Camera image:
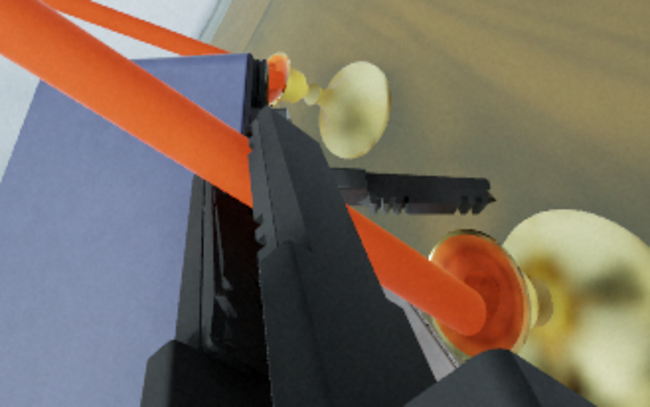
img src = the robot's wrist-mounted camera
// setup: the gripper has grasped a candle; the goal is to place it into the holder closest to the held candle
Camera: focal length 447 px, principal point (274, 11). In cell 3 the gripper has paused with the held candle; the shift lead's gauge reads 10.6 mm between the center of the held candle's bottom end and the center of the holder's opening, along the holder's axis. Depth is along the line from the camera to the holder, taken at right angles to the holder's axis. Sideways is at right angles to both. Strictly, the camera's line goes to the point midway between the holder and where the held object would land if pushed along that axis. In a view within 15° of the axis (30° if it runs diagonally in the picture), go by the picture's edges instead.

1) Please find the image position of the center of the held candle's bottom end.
(468, 311)
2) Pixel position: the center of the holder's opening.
(470, 292)
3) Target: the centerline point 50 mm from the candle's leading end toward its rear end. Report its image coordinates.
(350, 236)
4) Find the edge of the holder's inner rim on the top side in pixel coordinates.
(464, 236)
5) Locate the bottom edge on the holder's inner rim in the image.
(478, 356)
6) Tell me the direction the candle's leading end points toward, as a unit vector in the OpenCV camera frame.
[0.71, 0.60, 0.36]
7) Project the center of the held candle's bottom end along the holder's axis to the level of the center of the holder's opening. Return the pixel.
(490, 313)
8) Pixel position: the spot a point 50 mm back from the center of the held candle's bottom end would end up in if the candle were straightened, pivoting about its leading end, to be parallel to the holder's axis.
(333, 300)
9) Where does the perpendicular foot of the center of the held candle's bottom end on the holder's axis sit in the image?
(448, 290)
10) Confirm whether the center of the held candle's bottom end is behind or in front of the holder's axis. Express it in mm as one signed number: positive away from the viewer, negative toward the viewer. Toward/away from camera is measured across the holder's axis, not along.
-5.6
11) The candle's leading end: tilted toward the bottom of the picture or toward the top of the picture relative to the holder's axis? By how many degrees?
down, 15°
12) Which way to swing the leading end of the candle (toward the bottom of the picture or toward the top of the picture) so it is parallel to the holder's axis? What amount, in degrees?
up, 15°
